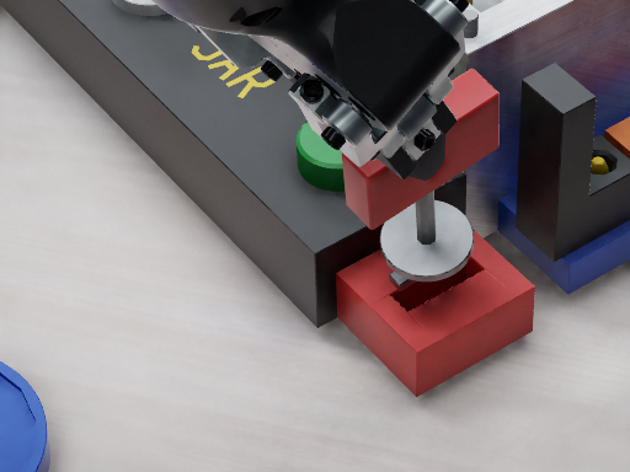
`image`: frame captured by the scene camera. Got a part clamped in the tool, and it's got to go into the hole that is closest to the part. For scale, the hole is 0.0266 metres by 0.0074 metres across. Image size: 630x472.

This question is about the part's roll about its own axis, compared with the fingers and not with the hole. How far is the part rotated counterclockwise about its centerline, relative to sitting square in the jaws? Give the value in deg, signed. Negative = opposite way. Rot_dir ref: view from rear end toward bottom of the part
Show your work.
Across its bottom, its midline runs from [395, 289] to [460, 245]
Square in the fingers, that would run from [398, 292] to [458, 243]
So it's rolled about 6° clockwise
Answer: -6
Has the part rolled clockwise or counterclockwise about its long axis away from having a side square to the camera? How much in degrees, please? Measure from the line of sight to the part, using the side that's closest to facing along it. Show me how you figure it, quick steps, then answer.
Across its bottom, its midline runs from [395, 289] to [460, 245]
Square to the camera, that would run from [386, 269] to [470, 265]
So it's rolled about 36° counterclockwise
Answer: 36° counterclockwise
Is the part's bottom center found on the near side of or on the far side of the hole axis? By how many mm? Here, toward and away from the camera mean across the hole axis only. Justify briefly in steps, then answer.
Bottom at [428, 267], hole at [437, 281]
Gap along the axis ≈ 4.7 mm
Pushed straight in, it lands at [428, 278]
Its miss has a component of 2.7 px to the far side
Scale that way ≈ 2.57 px/mm
Offset = 2.7 / 2.57 = 1.1 mm
Answer: 1.1 mm to the far side
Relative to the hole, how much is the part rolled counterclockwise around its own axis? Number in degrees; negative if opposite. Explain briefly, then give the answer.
Across its bottom, its midline runs from [395, 289] to [460, 245]
Matched to the hole, that would run from [394, 289] to [461, 245]
So it's rolled about 1° counterclockwise
Answer: 1
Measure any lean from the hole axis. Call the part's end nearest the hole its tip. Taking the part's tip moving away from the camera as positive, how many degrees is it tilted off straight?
10°
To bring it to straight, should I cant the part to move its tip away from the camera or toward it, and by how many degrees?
Tip toward the camera, 10°
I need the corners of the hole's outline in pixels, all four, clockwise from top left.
[391, 294], [466, 253], [483, 268], [407, 310]
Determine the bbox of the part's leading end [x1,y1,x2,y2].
[390, 240, 465, 294]
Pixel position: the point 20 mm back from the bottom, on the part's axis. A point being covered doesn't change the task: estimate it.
[426, 227]
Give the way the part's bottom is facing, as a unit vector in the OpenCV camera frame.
[0.07, 0.57, 0.82]
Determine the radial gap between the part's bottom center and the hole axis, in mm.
2.9
